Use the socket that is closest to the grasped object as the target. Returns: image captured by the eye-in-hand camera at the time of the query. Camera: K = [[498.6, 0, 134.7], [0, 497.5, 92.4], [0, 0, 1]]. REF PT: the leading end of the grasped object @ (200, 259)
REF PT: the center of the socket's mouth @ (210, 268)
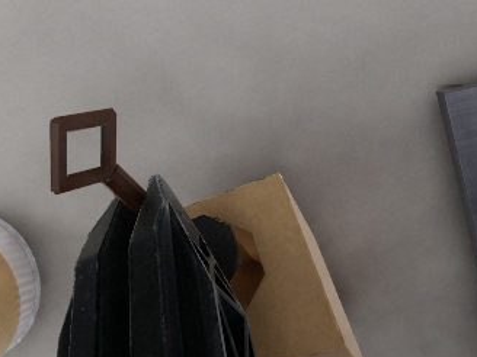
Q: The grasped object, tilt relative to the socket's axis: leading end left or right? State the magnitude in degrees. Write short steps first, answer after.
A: Leading end at (200, 259)
50 mm back along its center line: (104, 168)
If it were straight, that would be at (119, 183)
The difference has a component of 17.3 px left
At about 4.02 px/mm, that's 17.3 / 4.02 = 4.3 mm
Its tail end leans asin(4.3 / 50) = 5° that way, so its leading end points right
So: 5° right
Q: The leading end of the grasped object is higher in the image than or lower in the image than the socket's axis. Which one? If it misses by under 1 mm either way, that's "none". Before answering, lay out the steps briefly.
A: Leading end at (200, 259), socket at (210, 268)
Gap along the axis ≈ 4.1 mm
Pushed straight in, it lands at (205, 263)
Its miss has a component of 5.6 px up in the image
Scale that way ≈ 3.38 px/mm
Offset = 5.6 / 3.38 = 1.7 mm
So: Higher
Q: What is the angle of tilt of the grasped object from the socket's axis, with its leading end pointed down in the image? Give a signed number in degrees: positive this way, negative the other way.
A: 6
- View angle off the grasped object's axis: 35°
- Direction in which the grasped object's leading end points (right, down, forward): [0.52, 0.62, 0.59]
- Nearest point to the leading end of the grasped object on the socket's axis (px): (205, 263)
